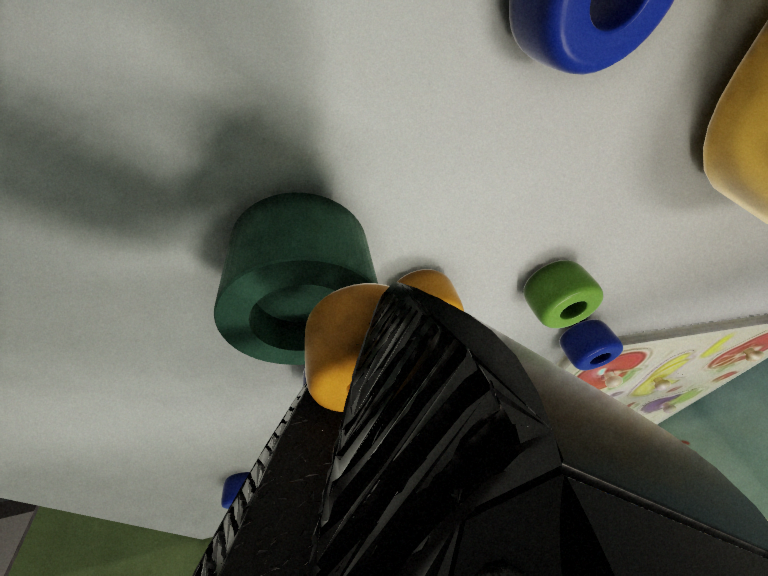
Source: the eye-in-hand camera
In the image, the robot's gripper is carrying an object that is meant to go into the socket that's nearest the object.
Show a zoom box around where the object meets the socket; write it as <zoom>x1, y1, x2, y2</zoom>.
<zoom>110, 10, 530, 430</zoom>
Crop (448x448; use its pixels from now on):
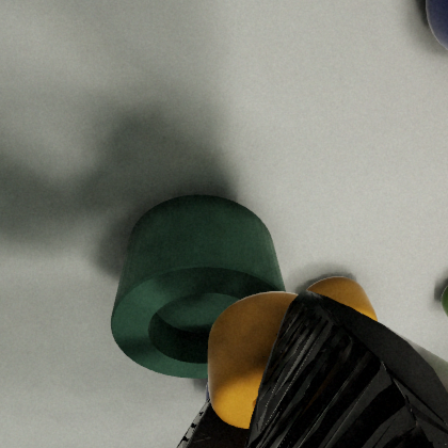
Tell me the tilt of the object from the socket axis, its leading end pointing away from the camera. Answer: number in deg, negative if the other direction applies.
-1
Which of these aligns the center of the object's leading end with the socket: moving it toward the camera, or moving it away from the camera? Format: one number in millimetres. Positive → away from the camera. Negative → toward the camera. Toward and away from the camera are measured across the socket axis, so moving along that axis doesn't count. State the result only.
9.5
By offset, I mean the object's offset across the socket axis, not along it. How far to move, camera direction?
9.5 mm away from the camera.
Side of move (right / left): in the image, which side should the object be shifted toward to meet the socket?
Left
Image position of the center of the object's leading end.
(268, 328)
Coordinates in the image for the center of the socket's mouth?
(207, 332)
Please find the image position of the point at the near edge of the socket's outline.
(199, 293)
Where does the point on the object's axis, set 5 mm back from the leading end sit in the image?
(271, 345)
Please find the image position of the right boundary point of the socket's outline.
(261, 325)
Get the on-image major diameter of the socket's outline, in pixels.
114
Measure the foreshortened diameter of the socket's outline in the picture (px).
70
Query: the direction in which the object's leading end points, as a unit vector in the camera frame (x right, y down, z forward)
[-0.18, -0.72, 0.67]
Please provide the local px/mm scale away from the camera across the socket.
2.4
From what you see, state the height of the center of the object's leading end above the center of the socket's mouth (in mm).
8.8
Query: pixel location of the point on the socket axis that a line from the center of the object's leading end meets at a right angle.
(207, 359)
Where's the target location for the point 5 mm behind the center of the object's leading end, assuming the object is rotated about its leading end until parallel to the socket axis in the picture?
(271, 345)
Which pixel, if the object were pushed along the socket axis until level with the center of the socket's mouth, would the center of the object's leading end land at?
(263, 301)
